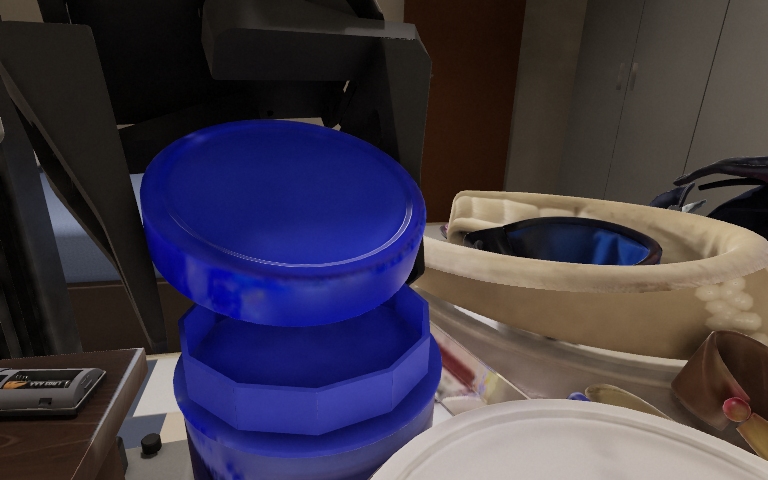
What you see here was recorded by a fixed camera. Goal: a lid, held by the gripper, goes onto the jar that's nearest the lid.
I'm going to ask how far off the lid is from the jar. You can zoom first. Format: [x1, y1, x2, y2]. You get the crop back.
[40, 40, 480, 480]
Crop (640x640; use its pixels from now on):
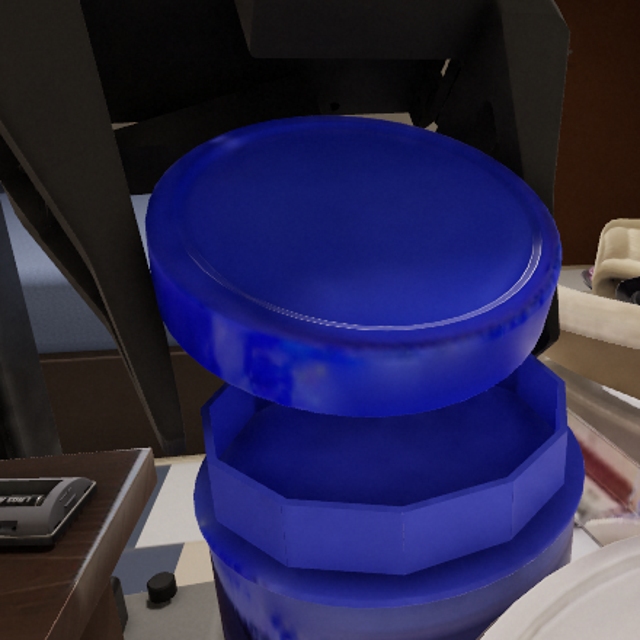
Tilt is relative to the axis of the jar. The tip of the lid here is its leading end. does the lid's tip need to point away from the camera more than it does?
no
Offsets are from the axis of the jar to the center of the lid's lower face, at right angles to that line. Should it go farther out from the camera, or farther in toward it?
Farther in toward the camera, 13 mm.
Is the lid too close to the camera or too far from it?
Too far
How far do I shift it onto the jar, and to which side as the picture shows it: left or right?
4 mm to the right
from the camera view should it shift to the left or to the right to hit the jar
to the right
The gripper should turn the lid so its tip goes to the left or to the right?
So the tip goes to the right.
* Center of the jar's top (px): [393, 393]
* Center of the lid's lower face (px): [365, 267]
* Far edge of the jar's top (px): [387, 323]
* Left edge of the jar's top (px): [202, 406]
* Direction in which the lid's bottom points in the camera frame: [-0.20, 0.76, 0.62]
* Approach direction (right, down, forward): [-0.03, 0.94, 0.35]
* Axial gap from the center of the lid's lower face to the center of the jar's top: 22 mm
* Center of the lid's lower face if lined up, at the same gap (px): [389, 290]
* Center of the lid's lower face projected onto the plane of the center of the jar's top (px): [369, 364]
